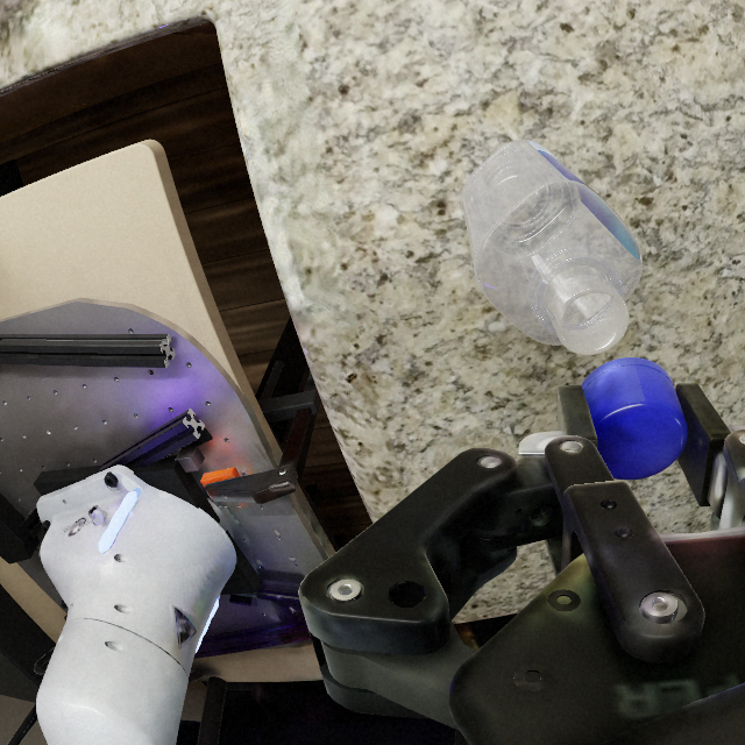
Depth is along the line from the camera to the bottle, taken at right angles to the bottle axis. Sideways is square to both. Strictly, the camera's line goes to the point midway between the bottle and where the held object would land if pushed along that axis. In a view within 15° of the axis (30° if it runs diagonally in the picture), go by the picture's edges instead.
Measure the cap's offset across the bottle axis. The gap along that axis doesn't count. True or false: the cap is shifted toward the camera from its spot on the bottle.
False

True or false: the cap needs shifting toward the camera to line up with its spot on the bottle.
True

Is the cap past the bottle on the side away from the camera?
Yes

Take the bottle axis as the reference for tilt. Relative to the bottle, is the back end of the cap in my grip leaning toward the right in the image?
No
